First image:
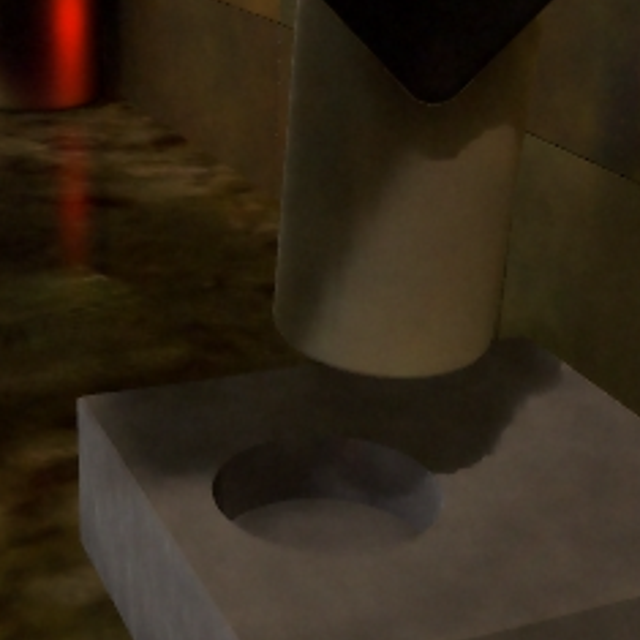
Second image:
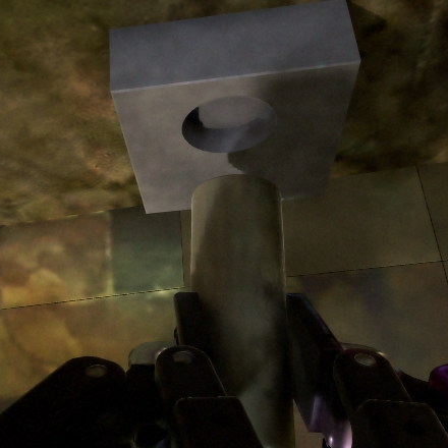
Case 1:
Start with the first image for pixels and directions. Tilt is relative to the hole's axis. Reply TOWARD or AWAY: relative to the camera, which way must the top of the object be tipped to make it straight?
AWAY
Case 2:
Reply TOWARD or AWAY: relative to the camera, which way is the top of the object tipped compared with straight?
TOWARD
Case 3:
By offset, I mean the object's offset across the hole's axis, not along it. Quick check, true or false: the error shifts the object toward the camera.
False
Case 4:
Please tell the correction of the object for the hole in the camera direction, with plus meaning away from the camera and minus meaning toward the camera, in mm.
-2.7 mm
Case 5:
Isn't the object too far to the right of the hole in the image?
Yes
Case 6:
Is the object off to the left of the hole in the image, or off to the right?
It's off to the right.
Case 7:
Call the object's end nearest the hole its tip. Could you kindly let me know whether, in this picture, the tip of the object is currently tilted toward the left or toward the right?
The tip is tilted toward the left.
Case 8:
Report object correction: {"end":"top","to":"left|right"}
{"end":"top","to":"left"}
